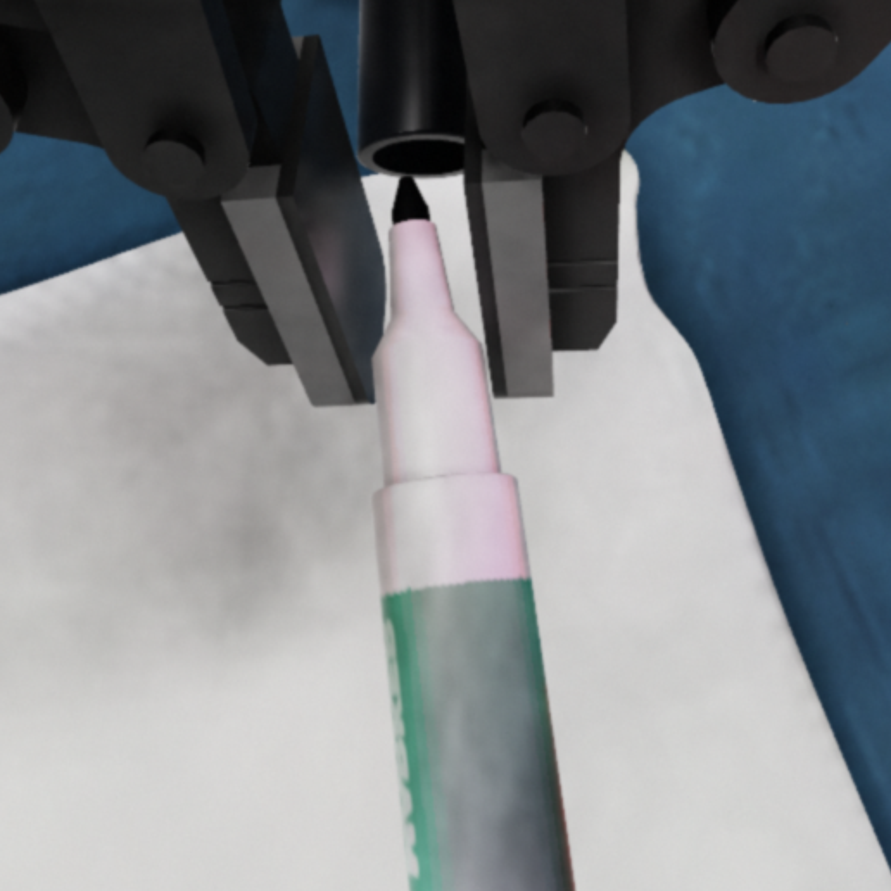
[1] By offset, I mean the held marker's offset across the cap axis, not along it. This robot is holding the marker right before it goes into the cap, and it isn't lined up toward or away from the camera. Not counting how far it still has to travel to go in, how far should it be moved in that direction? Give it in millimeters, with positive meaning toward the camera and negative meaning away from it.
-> -6.0 mm
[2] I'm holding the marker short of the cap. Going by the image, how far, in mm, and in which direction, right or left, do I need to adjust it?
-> 2.2 mm, right
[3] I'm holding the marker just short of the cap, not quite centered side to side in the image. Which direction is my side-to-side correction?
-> Rightward.
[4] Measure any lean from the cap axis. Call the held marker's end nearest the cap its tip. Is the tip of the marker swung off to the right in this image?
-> No.
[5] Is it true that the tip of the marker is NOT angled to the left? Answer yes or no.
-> no
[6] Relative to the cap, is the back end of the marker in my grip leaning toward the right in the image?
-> Yes
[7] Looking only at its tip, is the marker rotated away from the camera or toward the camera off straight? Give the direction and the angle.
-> Away from the camera, 7°
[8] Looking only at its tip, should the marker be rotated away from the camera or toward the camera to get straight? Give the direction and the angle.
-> Toward the camera, 7°
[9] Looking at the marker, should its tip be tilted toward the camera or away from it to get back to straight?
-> toward
